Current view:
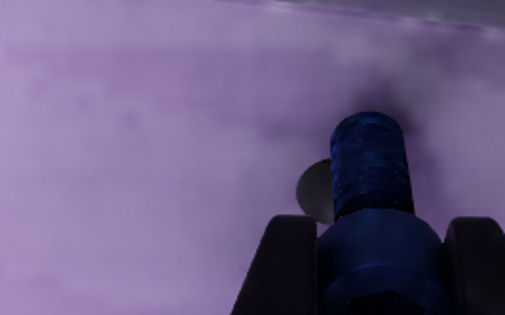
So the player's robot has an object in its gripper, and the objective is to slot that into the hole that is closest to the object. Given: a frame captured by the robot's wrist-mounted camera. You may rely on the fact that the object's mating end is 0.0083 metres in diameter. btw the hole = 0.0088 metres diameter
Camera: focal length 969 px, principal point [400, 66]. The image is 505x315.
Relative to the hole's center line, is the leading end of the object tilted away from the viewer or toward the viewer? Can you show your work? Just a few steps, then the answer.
If it were straight, the object would be seen about 29° from end-on
It's seen about 34° from end-on
Its rear end leans 34 - 29 = 5° away from the viewer, so its leading end points toward the viewer
Answer: toward

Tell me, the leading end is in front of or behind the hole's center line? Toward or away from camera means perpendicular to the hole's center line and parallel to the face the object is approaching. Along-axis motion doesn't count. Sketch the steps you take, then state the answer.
Leading end at [366, 139], hole at [336, 192]
Gap along the axis ≈ 1.7 mm
Pushed straight in, it lands at [366, 132]
Its miss has a component of 57.2 px toward the viewer
Scale that way ≈ 7.51 px/mm
Offset = 57.2 / 7.51 = 7.6 mm
Answer: in front

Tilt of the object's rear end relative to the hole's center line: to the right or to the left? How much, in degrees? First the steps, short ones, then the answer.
Leading end at [366, 139]
20 mm back along its center line: [376, 257]
If it were straight, that would be at [379, 244]
The difference has a component of 3.6 px to the left
At about 10.69 px/mm, that's 3.6 / 10.69 = 0.3 mm
Its rear end leans asin(0.3 / 20) = 1° that way, so its leading end points to the right
Answer: left, 1°
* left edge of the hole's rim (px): [297, 195]
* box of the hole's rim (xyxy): [297, 158, 374, 224]
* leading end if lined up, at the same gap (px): [336, 200]
